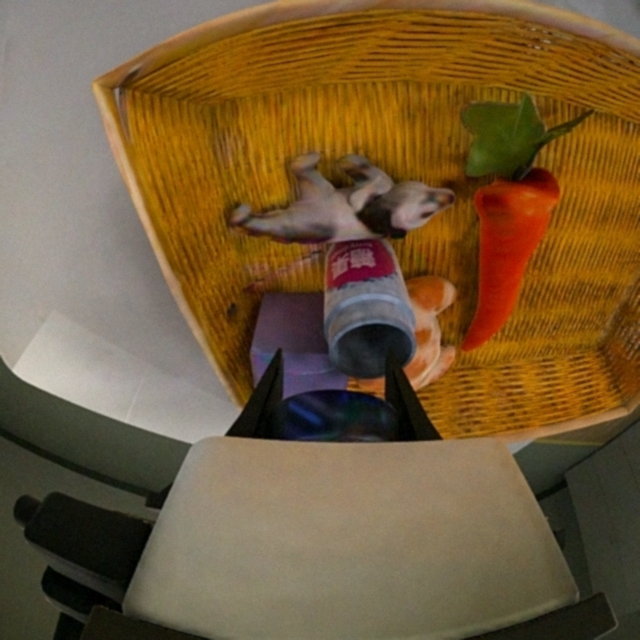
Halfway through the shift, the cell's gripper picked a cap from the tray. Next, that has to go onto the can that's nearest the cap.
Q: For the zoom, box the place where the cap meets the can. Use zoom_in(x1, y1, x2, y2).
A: zoom_in(260, 260, 520, 520)
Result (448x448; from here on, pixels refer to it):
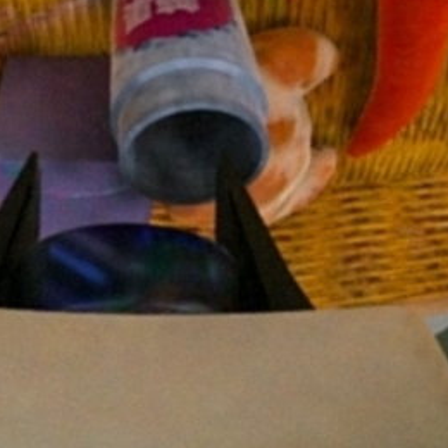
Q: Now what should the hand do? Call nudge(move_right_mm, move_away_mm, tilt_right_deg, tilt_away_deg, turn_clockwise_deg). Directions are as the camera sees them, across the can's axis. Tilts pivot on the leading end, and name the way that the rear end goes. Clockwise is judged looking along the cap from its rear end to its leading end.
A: nudge(17.9, -1.5, 1, -4, 0)
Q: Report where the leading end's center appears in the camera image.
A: [127, 277]
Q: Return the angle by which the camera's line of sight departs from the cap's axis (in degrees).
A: 64
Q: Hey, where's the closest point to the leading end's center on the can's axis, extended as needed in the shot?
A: [207, 268]
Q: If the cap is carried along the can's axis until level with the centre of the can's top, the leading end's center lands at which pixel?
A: [126, 168]
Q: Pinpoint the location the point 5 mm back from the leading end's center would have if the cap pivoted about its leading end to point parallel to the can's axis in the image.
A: [127, 296]
